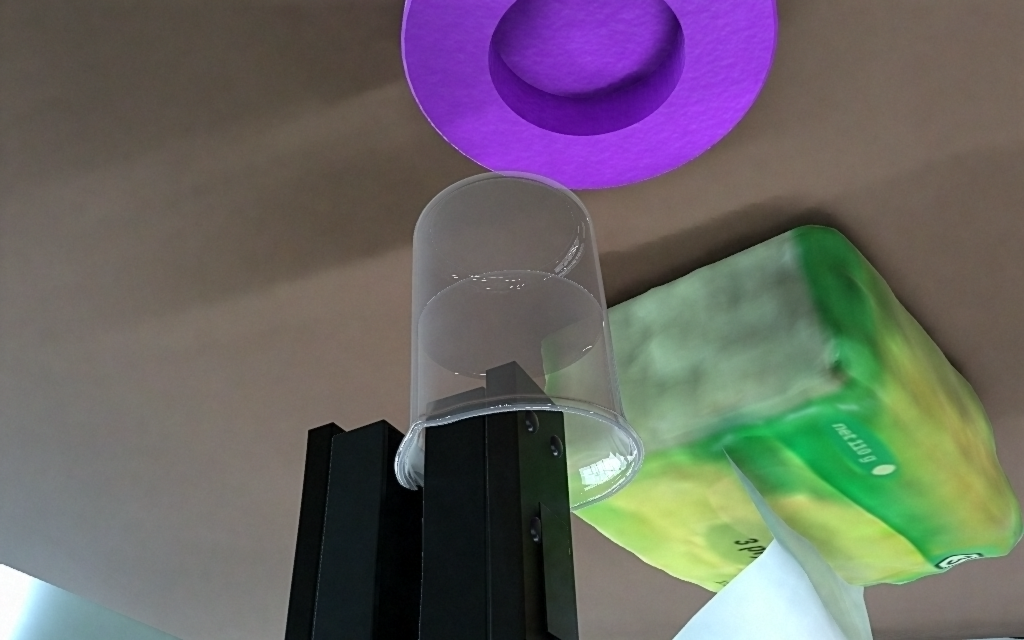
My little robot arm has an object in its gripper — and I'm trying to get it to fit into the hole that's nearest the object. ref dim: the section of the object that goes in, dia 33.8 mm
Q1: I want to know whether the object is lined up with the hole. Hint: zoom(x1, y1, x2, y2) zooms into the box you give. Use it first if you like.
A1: zoom(270, 10, 830, 570)
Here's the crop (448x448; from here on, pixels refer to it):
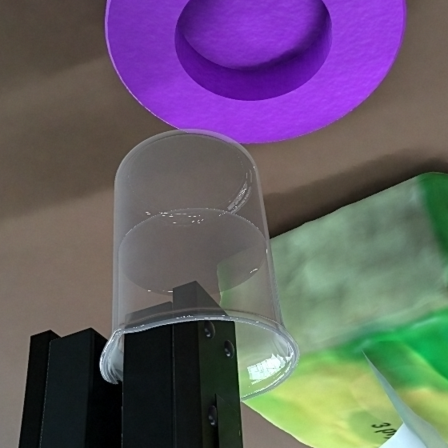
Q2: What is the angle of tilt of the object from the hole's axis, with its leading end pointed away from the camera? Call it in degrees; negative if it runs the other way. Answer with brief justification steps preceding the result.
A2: If it were straight, the object would be seen about 49° from end-on
It's seen about 47° from end-on
Its rear end leans 49 - 47 = 2° closer to the camera, so its leading end points farther from the camera
Answer: 2
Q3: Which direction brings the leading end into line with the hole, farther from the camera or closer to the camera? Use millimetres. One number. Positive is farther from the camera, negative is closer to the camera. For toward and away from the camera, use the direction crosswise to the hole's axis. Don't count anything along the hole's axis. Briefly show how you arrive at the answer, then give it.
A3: Leading end at (186, 174), hole at (253, 41)
Gap along the axis ≈ 17.5 mm
Pushed straight in, it lands at (189, 121)
Its miss has a component of 79.8 px farther from the camera
Scale that way ≈ 3.26 px/mm
Offset = 79.8 / 3.26 = 24.5 mm
Answer: -24.5
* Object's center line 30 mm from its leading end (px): (194, 279)
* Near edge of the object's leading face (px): (184, 124)
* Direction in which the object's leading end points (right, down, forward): [-0.06, -0.80, 0.60]
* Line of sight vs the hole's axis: 38°
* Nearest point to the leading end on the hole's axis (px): (254, 96)
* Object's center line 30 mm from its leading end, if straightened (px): (181, 282)
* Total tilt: 5°
